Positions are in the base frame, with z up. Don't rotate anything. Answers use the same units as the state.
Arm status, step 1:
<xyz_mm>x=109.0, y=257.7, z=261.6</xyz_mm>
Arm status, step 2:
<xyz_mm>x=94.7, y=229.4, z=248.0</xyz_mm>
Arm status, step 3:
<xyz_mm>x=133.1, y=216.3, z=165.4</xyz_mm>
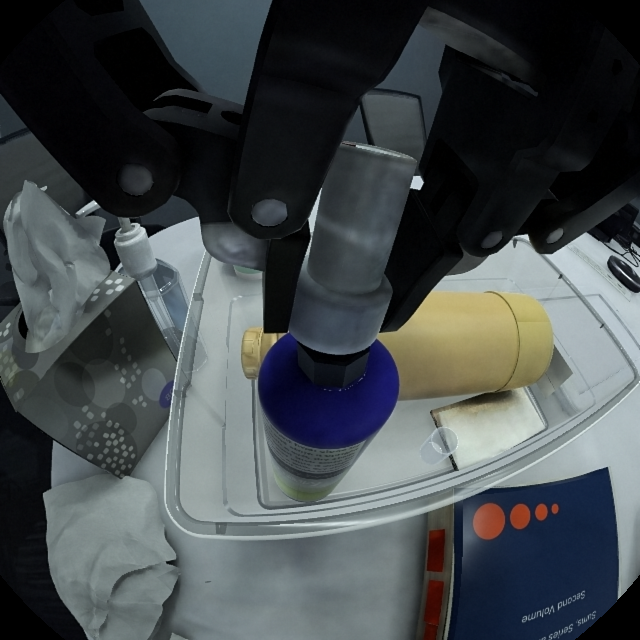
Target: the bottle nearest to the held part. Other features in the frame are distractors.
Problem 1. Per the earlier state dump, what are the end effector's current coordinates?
x=133.1, y=216.3, z=165.4
